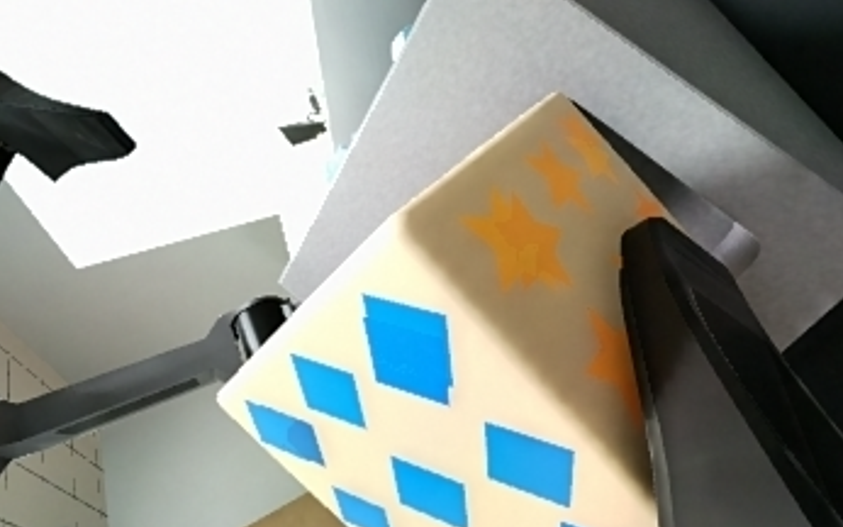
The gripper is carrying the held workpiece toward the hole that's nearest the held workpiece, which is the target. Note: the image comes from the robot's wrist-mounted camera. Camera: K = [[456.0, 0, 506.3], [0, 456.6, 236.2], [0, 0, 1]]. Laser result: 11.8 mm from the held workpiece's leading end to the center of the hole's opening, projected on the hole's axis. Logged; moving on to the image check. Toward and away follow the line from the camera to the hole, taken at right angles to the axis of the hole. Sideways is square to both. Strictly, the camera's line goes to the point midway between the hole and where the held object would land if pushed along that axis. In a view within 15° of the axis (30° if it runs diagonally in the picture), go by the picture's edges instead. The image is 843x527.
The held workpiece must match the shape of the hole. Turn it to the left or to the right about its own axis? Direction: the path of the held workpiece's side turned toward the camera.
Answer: Left

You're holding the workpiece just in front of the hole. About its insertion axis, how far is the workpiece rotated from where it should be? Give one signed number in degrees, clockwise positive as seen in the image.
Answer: +13°
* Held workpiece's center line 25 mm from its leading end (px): (518, 335)
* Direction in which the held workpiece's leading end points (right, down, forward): [0.37, -0.46, 0.81]
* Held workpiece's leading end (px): (556, 265)
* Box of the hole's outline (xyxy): [423, 85, 770, 416]
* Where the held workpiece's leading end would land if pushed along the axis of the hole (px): (564, 251)

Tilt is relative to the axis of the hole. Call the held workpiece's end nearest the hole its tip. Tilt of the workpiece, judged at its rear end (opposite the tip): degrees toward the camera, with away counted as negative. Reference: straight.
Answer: -16°

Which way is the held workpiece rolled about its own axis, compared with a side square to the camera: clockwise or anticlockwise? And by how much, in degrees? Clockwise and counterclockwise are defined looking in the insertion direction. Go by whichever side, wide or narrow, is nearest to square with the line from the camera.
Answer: 23 deg clockwise
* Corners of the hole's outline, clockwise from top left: (553, 85), (770, 245), (600, 416), (423, 277)
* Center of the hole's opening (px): (578, 263)

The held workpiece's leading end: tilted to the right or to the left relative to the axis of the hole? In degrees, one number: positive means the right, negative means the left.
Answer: 1
